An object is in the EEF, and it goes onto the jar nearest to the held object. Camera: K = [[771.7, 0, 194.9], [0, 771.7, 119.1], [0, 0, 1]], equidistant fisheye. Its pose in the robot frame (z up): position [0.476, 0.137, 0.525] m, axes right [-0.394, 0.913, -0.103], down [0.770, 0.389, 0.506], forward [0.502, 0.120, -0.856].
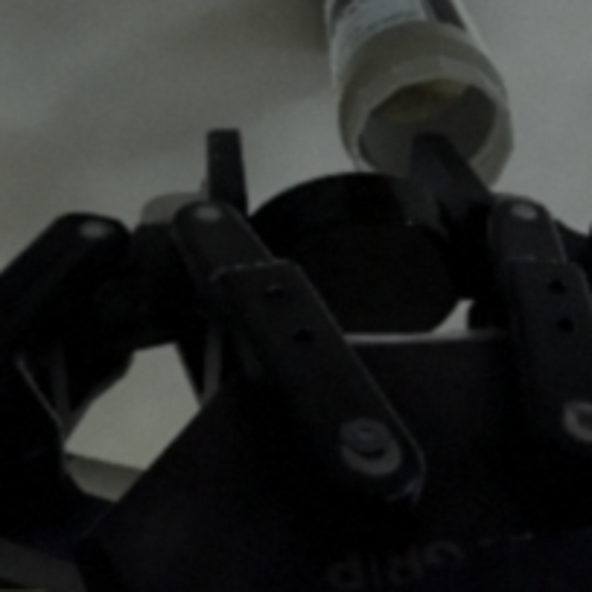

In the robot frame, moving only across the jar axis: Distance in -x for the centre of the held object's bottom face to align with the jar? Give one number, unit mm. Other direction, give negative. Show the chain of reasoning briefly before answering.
Move right ≈ 22.6 mm, along [-0.64, 0.77, 0.00]
Move away from the camera ≈ 0.6 mm, along [0.77, 0.64, 0.00]
x: 22.6 × -0.64 + 0.6 × 0.77 = -14.0 mm
Answer: 14.0

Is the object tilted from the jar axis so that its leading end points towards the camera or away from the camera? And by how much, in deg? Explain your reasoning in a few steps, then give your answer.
If it were straight, the object would be seen about 41° from end-on
It's seen about 50° from end-on
Its back end leans 50 - 41 = 9° away from the camera, so its leading end points towards the camera
Answer: Towards, 9 degrees

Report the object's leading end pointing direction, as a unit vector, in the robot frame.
[-0.10, -0.15, -0.98]

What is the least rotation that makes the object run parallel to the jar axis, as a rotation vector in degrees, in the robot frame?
[8, -6, 0]

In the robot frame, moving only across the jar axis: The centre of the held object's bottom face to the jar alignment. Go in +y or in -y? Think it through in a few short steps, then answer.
Move right ≈ 22.6 mm, along [-0.64, 0.77, 0.00]
Move away from the camera ≈ 0.6 mm, along [0.77, 0.64, 0.00]
y: 22.6 × 0.77 + 0.6 × 0.64 = 17.8 mm
Answer: +y

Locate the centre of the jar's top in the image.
x=433, y=147

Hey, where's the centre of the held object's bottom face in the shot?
x=344, y=254

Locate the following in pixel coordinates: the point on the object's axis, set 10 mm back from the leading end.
x=350, y=293

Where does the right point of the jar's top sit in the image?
x=514, y=131

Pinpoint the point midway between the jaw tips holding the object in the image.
x=323, y=166

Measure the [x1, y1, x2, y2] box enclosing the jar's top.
[350, 72, 513, 214]

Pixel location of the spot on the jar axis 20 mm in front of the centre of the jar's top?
x=447, y=199

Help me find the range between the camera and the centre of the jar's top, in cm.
17.8 cm

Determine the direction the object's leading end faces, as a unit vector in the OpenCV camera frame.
[0.01, -0.63, 0.78]

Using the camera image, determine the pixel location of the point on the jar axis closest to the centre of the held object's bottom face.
x=457, y=235

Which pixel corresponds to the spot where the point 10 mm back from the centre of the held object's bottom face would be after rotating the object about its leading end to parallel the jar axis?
x=346, y=288

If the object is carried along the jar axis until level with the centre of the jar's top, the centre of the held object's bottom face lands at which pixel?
x=336, y=164
